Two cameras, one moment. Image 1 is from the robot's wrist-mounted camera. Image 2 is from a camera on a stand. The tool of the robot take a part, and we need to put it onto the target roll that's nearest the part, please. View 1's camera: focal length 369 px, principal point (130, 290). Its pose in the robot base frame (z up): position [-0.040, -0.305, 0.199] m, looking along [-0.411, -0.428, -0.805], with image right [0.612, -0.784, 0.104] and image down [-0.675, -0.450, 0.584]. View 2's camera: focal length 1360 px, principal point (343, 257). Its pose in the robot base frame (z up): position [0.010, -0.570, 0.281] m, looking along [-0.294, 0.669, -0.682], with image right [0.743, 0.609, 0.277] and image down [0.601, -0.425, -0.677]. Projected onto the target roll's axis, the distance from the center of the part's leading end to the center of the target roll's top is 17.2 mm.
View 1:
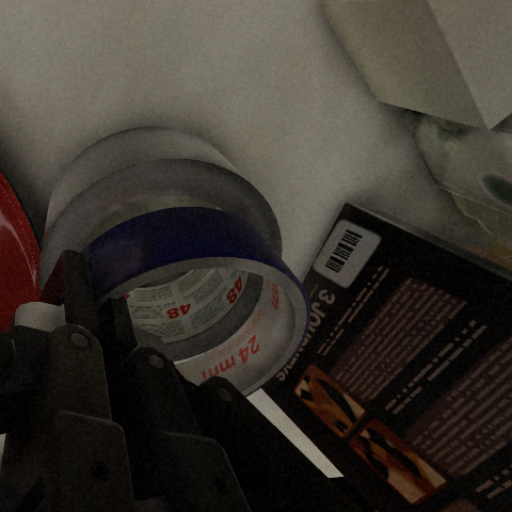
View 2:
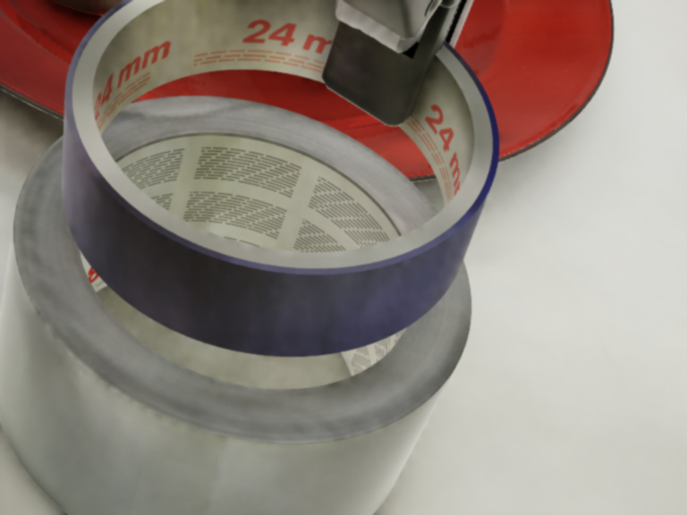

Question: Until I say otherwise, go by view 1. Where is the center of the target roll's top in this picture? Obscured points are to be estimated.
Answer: (162, 280)

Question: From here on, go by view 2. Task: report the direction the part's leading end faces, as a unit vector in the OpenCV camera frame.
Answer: [-0.18, 0.65, 0.74]

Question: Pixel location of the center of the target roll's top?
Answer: (252, 250)

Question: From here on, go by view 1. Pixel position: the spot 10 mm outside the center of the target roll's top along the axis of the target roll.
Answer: (167, 294)

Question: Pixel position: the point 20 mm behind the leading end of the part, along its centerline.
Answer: (182, 346)

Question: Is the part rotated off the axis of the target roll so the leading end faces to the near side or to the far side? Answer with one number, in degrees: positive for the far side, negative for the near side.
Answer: -6.5

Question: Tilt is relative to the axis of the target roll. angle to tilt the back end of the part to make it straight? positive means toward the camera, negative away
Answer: +6.5°

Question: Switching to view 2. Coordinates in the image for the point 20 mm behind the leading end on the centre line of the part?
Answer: (283, 123)

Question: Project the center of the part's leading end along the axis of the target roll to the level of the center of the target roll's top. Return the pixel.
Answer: (251, 246)

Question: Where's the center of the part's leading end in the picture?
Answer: (270, 191)

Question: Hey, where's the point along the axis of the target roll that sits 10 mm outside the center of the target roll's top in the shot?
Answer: (263, 218)

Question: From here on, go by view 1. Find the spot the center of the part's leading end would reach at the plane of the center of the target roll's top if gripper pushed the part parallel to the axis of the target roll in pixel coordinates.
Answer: (160, 281)

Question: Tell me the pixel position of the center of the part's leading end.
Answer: (168, 306)

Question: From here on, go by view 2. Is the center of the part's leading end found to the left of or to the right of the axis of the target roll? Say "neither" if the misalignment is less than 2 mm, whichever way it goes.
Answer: neither
